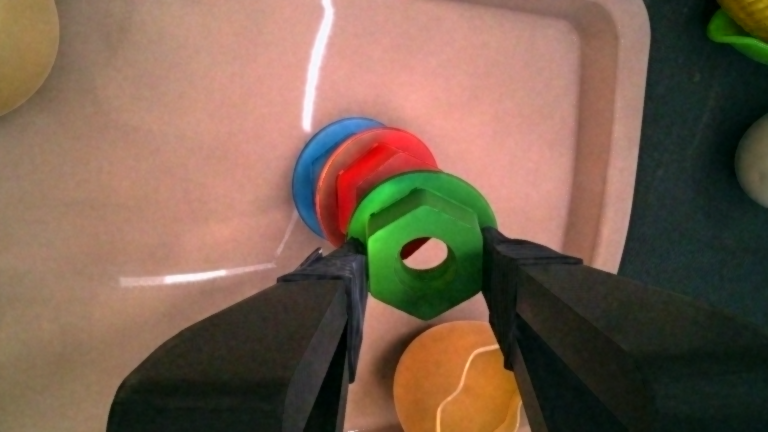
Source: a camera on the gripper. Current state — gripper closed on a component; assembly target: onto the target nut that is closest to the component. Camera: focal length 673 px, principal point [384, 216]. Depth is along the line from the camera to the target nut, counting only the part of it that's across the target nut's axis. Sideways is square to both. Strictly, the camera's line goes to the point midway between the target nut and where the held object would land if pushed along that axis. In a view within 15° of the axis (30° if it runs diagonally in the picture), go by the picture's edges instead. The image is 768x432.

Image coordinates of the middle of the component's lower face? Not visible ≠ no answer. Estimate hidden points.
[421, 240]

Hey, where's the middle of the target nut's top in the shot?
[403, 208]

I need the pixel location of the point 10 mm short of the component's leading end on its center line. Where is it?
[424, 259]

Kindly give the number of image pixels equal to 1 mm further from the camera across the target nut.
3.6

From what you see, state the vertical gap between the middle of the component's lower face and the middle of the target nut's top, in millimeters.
8.4 mm

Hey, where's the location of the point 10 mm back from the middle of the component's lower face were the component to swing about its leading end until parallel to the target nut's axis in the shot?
[444, 254]

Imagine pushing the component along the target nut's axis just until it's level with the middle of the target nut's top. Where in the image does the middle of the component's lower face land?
[404, 229]

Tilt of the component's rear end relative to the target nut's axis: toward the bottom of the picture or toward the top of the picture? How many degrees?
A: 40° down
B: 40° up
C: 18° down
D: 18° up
C

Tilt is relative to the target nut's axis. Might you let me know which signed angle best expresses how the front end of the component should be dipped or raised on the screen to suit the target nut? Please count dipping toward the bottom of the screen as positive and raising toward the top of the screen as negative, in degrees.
+18°

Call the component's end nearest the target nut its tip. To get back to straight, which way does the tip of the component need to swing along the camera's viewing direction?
Toward the camera

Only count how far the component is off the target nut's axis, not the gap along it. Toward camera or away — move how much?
3.3 mm toward the camera.

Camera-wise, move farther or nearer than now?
Nearer

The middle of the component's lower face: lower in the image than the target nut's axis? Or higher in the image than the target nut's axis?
Lower

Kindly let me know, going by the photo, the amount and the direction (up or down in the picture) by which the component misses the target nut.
Down, 4.3 mm
